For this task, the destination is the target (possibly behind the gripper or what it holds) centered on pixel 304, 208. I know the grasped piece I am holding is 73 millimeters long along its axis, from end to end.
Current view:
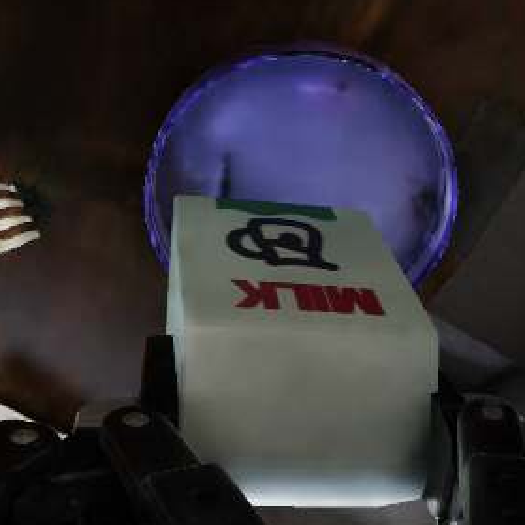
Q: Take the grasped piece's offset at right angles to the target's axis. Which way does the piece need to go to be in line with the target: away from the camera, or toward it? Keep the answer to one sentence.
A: It needs to go toward the camera.

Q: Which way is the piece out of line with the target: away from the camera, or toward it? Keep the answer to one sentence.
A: It is out of line away from the camera.

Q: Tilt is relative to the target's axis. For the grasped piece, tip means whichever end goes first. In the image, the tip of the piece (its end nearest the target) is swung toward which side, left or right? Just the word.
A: left

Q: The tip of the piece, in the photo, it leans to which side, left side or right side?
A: left

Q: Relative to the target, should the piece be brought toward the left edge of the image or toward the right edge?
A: It should be brought toward the right edge.
